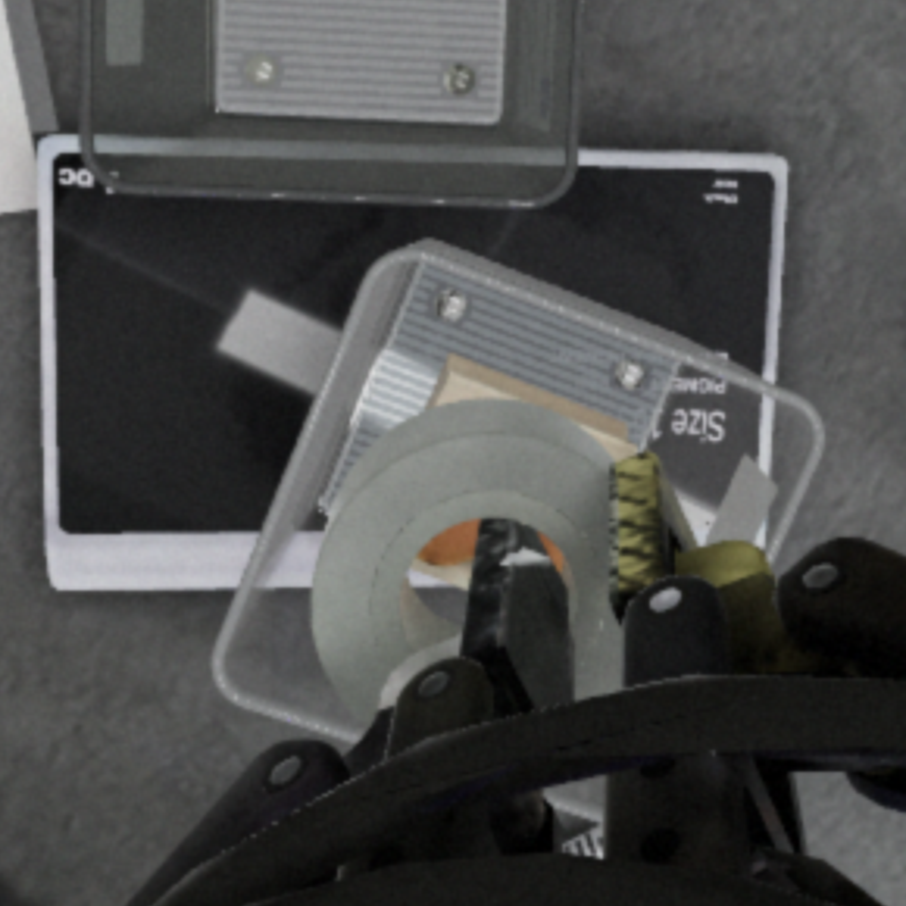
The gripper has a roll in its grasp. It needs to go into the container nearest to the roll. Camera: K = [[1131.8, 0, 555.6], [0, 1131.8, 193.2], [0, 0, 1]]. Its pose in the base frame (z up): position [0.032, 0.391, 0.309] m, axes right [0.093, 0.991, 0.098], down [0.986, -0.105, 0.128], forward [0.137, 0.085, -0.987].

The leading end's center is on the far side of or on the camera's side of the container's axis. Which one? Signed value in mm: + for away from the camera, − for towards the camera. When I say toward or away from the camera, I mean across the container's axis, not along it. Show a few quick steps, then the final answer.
Leading end at (485, 552), container at (522, 551)
Gap along the axis ≈ 32.7 mm
Pushed straight in, it lands at (479, 479)
Its miss has a component of 77.8 px towards the camera
Scale that way ≈ 4.77 px/mm
Offset = 77.8 / 4.77 = 16.3 mm
Final answer: -16.3
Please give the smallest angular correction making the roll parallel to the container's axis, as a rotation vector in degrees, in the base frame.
[0, 2, 0]
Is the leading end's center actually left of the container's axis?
yes
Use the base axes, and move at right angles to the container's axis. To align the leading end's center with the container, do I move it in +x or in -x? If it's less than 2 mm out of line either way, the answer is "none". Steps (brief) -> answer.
Move right ≈ 6.9 mm, along [-0.02, 1.00, 0.00]
Move away from the camera ≈ 16.3 mm, along [1.00, 0.02, 0.00]
x: 6.9 × -0.02 + 16.3 × 1.0 = 16.2 mm
Final answer: +x
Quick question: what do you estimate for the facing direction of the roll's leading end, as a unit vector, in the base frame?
[0.03, 0.00, -1.00]
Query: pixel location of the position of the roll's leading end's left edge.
(325, 575)
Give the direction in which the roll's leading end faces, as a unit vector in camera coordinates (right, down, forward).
[-0.09, -0.10, 0.99]
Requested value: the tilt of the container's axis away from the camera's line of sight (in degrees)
25°
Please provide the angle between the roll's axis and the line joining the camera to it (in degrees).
23°
